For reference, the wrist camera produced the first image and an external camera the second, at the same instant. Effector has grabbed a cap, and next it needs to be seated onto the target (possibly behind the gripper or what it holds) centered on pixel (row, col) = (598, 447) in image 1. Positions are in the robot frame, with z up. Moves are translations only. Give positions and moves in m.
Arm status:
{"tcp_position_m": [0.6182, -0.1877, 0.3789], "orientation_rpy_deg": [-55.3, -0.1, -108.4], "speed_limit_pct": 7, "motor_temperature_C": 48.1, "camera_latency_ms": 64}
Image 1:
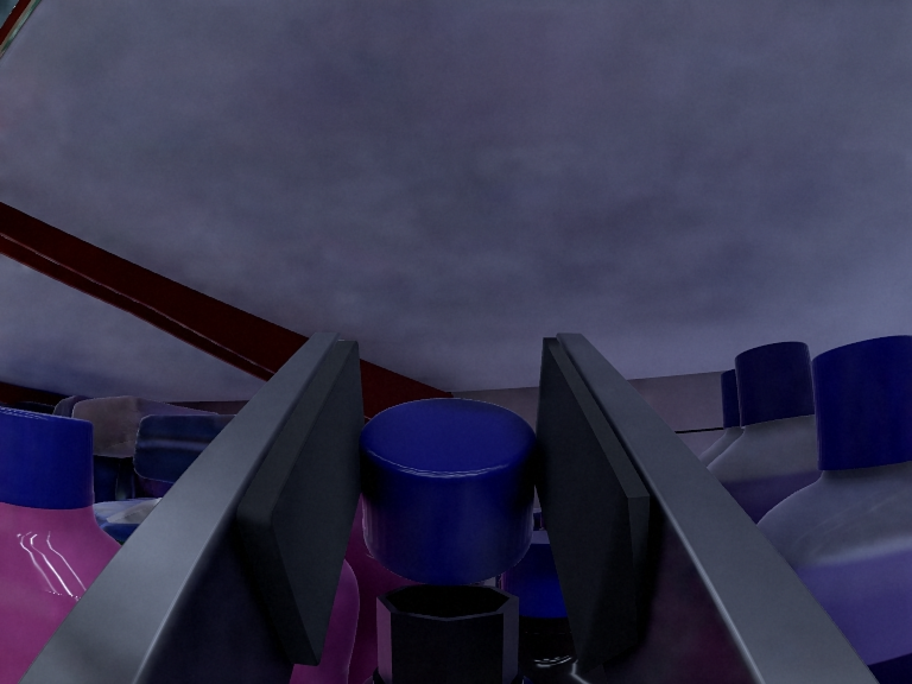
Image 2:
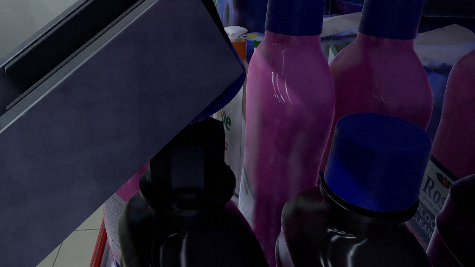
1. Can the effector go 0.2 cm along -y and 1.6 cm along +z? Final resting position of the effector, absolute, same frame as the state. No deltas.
[0.6182, -0.1897, 0.3949]
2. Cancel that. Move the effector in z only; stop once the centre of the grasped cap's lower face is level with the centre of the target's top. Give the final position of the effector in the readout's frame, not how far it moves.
[0.6182, -0.1877, 0.3674]
